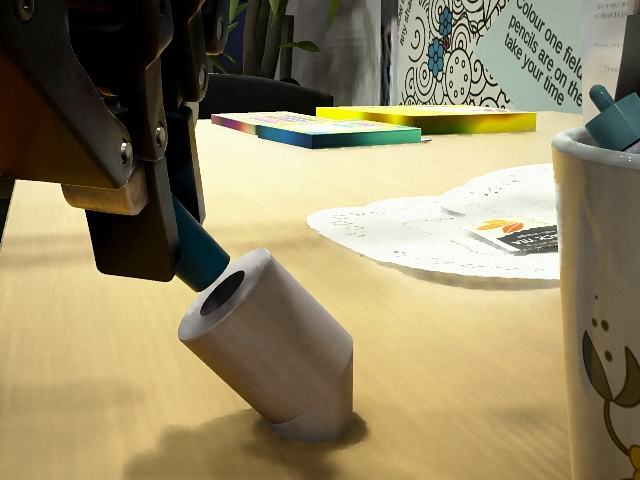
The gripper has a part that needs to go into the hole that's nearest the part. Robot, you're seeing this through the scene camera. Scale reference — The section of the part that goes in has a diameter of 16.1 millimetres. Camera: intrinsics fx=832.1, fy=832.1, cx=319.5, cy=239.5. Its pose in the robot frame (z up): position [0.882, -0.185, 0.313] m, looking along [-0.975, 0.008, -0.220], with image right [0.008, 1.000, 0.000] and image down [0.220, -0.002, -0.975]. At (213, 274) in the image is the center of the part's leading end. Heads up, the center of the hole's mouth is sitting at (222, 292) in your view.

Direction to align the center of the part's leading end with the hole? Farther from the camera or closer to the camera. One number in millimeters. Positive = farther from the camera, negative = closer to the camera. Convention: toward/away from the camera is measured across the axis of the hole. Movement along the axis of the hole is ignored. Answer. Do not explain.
0.7
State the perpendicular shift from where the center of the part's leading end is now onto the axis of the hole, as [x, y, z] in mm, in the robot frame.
[-0.1, -1.5, -1.3]
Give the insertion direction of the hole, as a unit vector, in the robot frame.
[-0.15, 0.65, -0.74]
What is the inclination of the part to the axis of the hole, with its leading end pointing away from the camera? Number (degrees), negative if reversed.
-1
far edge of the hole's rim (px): (216, 287)
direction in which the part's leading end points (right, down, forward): [0.67, 0.68, 0.30]
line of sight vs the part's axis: 76 degrees
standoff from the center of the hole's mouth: 5.7 mm
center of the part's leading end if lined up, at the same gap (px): (208, 279)
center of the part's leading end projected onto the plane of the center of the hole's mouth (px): (227, 288)
